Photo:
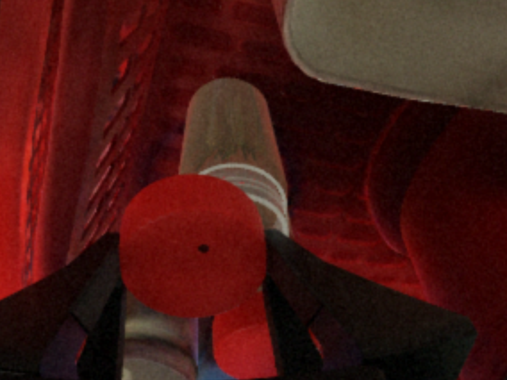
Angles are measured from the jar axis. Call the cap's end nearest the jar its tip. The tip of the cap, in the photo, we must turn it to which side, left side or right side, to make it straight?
right

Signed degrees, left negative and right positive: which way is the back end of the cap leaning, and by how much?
+4°

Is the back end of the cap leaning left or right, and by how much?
Right, 4°

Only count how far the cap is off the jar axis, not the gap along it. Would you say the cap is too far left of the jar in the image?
Yes

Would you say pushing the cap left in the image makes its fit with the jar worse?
Yes

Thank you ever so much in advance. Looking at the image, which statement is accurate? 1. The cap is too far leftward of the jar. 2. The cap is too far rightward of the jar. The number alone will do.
1

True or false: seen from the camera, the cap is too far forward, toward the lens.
True
